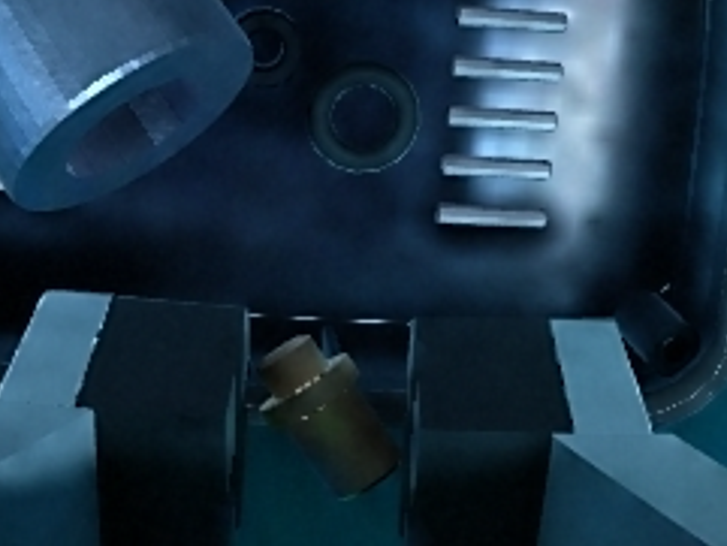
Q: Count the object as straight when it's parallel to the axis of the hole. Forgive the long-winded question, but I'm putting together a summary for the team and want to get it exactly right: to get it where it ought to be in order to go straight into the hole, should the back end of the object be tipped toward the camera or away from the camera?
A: Toward

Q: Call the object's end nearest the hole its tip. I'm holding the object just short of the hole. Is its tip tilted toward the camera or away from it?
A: Toward the camera.

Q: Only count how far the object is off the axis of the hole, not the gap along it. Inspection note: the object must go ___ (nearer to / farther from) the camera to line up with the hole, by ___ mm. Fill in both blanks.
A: Nearer to, 1.7 mm

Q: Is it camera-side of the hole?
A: No.

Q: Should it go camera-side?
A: Yes.
